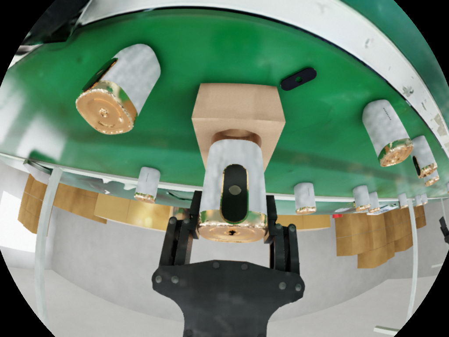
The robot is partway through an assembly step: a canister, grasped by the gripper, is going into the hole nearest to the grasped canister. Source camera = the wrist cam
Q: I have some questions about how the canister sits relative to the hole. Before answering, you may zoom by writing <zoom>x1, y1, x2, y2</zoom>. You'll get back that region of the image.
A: <zoom>140, 70, 320, 250</zoom>
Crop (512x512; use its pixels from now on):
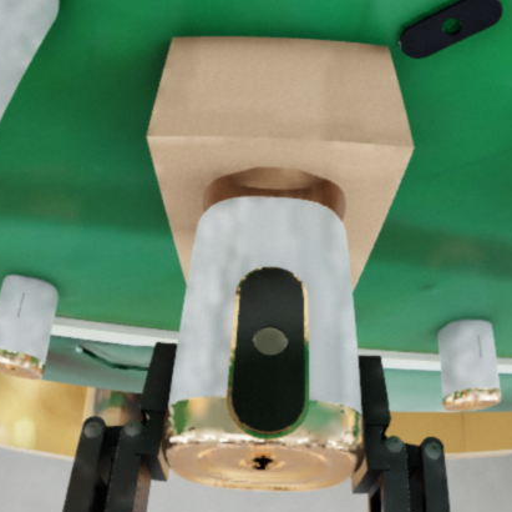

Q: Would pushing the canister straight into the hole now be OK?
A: No. Swing the canister's rear end 11° to the far side, pivoting on its leading end. Move the canister 7.4 mm to the far side. Then slide it straight in.

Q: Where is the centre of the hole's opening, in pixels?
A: (273, 216)

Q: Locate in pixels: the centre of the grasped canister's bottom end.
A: (270, 248)

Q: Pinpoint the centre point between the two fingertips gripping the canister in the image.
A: (266, 379)

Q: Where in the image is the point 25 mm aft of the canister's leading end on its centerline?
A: (268, 310)

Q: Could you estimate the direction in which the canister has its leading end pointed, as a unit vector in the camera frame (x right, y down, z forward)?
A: [0.06, -0.79, 0.61]

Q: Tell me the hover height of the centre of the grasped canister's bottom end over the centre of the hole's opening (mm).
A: 18.0 mm

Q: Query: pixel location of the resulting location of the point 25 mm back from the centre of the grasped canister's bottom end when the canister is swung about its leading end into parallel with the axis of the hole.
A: (268, 318)

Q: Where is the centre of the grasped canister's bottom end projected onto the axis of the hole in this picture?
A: (272, 259)

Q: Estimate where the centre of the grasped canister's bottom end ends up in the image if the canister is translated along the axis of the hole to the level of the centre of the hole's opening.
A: (271, 204)
